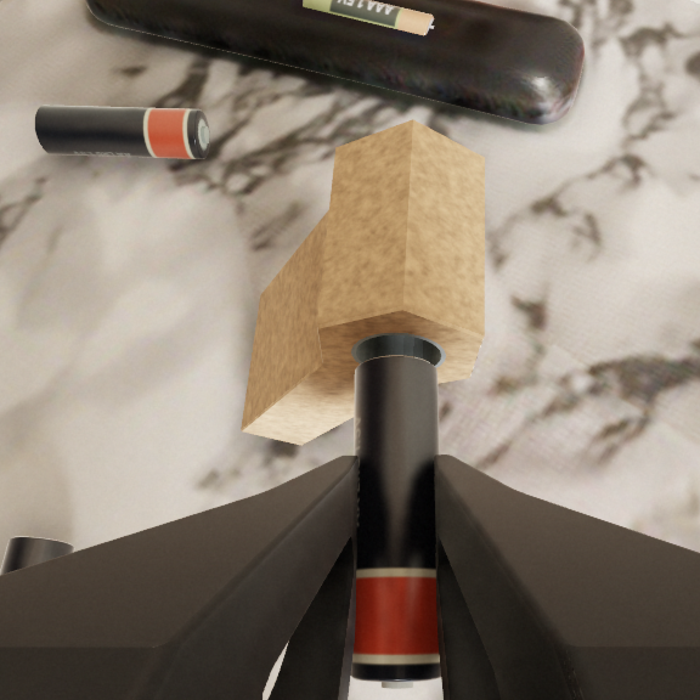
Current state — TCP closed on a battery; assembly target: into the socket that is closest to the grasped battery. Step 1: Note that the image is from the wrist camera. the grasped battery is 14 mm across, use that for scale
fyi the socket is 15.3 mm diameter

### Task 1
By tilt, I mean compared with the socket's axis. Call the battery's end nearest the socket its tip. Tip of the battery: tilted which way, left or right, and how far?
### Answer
3.2° to the left
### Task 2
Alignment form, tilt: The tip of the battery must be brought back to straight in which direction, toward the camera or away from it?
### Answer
The tip must be brought back 4.1° away from the camera.
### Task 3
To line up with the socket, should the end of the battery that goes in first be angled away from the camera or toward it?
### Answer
away
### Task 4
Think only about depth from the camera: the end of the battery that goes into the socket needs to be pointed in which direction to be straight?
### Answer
Away from the camera
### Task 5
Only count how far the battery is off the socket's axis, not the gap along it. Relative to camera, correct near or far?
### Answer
Far
